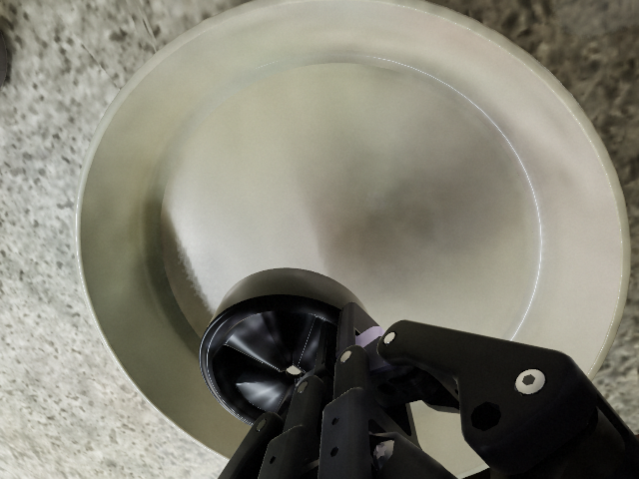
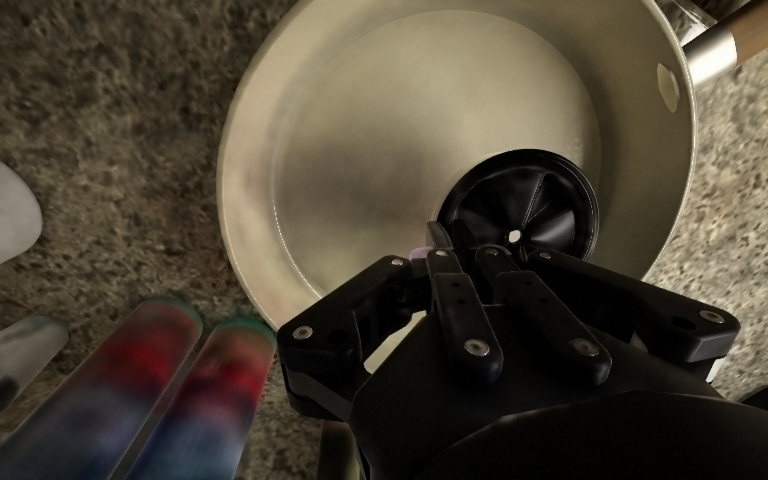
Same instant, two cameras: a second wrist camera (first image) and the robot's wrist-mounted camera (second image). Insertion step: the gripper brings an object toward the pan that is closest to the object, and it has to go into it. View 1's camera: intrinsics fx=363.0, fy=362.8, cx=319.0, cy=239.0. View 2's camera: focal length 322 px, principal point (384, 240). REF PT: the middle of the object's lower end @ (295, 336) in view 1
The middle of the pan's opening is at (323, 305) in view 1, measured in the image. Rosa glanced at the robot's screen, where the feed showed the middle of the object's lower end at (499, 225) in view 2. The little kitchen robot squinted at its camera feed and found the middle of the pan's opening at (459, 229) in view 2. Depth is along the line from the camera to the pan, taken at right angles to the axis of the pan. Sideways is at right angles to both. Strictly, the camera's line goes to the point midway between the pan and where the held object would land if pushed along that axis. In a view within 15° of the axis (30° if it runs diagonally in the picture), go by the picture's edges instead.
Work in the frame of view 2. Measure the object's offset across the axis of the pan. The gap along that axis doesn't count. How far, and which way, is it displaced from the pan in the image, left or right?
20.2 mm right
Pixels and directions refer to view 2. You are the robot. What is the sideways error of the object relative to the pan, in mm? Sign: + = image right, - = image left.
+20.2 mm
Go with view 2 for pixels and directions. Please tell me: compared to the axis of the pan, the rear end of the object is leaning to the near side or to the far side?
near side
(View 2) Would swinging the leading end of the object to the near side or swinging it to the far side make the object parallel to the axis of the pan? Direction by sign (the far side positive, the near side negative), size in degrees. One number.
-4
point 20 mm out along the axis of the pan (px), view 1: (318, 327)
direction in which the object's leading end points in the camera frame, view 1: [0.07, -0.39, 0.92]
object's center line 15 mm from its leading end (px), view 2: (509, 234)
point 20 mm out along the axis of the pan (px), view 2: (468, 244)
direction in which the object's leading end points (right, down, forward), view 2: [-0.03, -0.36, 0.93]
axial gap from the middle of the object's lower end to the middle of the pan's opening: 3.5 mm
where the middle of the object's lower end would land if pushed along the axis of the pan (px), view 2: (497, 223)
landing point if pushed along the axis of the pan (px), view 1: (296, 332)
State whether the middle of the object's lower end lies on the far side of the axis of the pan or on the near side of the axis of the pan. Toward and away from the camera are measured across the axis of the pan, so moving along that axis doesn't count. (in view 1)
far side
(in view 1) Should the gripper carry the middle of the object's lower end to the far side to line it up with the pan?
no
